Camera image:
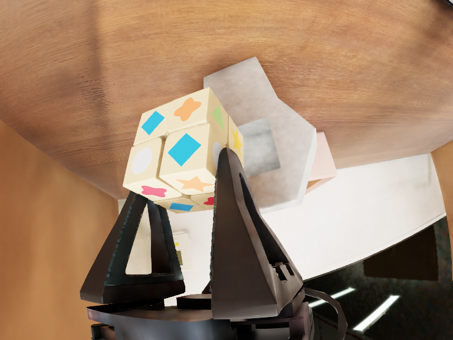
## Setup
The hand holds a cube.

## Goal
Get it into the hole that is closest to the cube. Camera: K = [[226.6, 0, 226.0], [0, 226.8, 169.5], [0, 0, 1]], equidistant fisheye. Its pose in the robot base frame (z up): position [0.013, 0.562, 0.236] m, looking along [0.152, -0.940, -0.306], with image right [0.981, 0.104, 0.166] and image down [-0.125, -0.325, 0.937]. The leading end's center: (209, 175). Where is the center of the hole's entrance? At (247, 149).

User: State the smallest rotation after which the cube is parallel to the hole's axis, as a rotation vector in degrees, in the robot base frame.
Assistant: [11, 6, 1]
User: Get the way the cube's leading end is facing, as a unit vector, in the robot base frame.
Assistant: [0.47, -0.86, 0.22]
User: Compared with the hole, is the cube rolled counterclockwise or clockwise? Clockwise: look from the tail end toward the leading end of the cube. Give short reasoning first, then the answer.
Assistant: Across its leading end, its midline runs from (179, 181) to (244, 168)
Matched to the hole, that would run from (179, 184) to (244, 165)
So it's rolled about 5° clockwise
=> clockwise
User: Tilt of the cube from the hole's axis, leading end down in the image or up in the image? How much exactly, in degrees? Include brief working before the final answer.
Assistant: Leading end at (209, 175)
50 mm back along its center line: (164, 134)
If it were straight, that would be at (162, 154)
The difference has a component of 21.0 px up in the image
At about 1.9 px/mm, that's 21.0 / 1.9 = 11.1 mm
Its tail end leans asin(11.1 / 50) = 13° that way, so its leading end points down in the image
=> down, 13 degrees
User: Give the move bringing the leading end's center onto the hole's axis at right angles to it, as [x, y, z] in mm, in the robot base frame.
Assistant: [12.6, 7.1, -34.6]
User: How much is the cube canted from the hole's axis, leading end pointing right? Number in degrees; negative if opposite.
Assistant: 1
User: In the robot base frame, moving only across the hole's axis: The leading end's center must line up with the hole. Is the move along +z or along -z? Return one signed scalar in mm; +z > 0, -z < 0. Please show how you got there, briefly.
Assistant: Move right ≈ 8.0 mm, along [0.86, 0.48, 0.18]
Move down in the image ≈ -36.7 mm, along [-0.16, -0.09, 0.98]
z: 8.0 × 0.18 + -36.7 × 0.98 = -34.5 mm
=> -34.5
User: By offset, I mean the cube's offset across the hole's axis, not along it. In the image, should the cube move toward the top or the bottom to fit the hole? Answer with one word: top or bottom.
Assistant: top
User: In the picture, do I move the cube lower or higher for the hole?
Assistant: Move it higher in the picture.
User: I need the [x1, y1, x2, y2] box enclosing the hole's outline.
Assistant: [218, 116, 281, 182]
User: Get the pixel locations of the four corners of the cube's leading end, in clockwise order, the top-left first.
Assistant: (183, 151), (243, 136), (245, 205), (176, 214)
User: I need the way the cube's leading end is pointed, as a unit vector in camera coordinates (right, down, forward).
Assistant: [0.41, 0.43, 0.81]
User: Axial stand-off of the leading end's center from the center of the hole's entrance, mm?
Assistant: 60.2 mm
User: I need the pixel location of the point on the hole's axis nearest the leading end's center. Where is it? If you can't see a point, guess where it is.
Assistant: (221, 123)
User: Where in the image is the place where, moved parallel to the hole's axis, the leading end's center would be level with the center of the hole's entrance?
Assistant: (240, 188)
